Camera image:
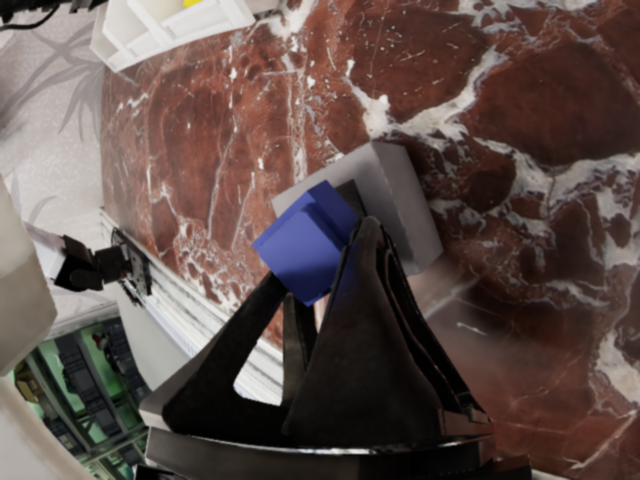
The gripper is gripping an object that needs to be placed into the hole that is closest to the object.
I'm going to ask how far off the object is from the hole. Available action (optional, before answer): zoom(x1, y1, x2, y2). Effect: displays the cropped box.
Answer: zoom(240, 130, 430, 320)
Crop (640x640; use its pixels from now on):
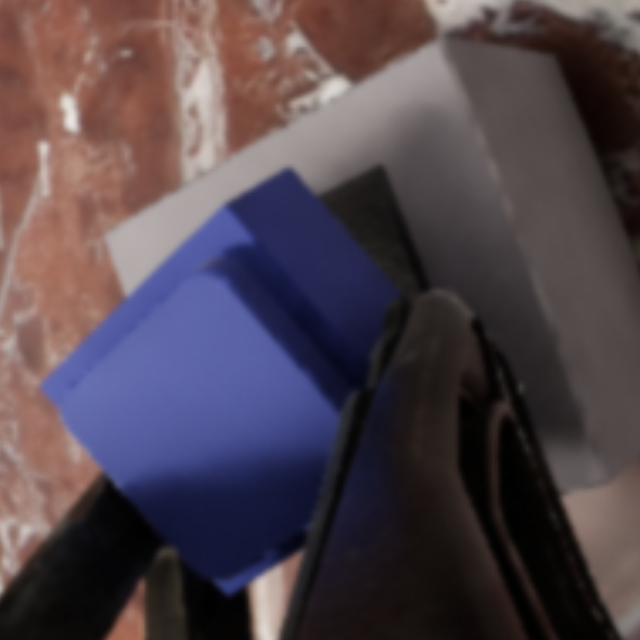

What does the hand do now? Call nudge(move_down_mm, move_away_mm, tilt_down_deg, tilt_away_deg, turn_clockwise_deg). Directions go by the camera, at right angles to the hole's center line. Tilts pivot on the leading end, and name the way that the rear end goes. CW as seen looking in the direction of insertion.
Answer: nudge(1.1, 2.8, -14, 14, 15)

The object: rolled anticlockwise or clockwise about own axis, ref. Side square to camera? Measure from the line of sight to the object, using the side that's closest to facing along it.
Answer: Clockwise
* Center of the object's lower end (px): x=286, y=352
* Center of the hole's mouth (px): x=322, y=349
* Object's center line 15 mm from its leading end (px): x=240, y=402
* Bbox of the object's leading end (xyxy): [117, 164, 475, 514]
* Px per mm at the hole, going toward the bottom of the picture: 7.8
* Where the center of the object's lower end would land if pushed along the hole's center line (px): x=336, y=335
